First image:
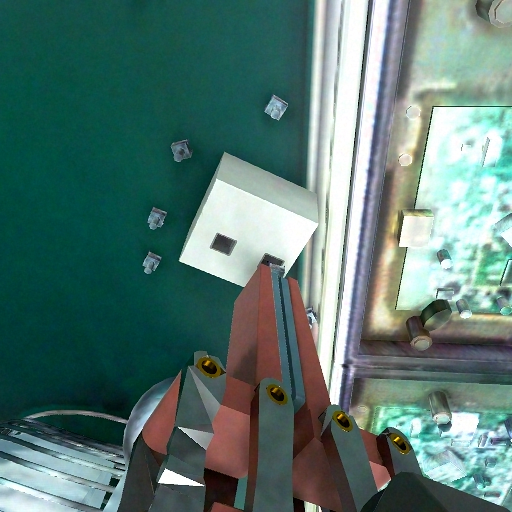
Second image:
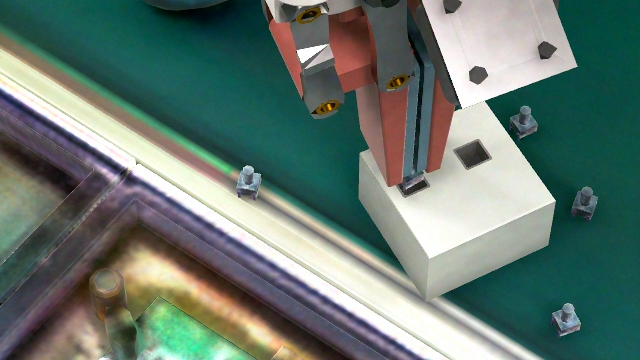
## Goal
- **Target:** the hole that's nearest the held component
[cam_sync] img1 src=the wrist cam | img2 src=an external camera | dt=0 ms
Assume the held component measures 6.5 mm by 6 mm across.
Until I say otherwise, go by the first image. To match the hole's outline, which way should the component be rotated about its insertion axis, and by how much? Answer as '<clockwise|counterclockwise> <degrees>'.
clockwise 5
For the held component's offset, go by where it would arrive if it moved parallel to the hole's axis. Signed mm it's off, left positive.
-2 mm
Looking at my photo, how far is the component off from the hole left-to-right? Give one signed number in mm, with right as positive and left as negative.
+2 mm
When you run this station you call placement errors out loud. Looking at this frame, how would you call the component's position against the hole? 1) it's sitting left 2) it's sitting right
2
